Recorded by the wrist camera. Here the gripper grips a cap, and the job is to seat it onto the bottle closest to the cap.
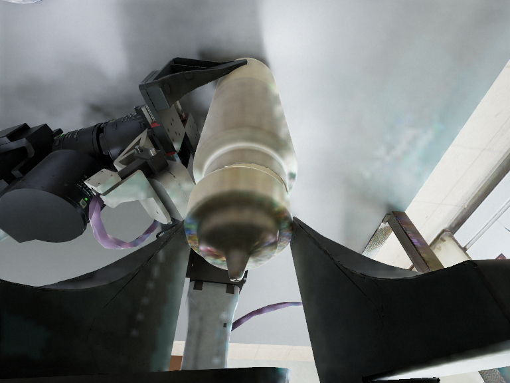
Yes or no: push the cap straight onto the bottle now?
No. Shift the cap 3 mm to the right and 3 mm nearer to the camera. Then push it straight on.
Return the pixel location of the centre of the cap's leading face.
x=239, y=207
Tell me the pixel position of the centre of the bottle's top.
x=245, y=199
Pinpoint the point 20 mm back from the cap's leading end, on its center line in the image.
x=239, y=233
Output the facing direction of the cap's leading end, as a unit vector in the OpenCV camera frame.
[-0.04, -0.63, 0.78]
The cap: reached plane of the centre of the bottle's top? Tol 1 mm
no
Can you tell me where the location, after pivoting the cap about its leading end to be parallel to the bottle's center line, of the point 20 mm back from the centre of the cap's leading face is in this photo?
x=238, y=232
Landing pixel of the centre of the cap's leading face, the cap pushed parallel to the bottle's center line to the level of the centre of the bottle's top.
x=239, y=202
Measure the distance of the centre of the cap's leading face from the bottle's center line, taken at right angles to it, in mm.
4
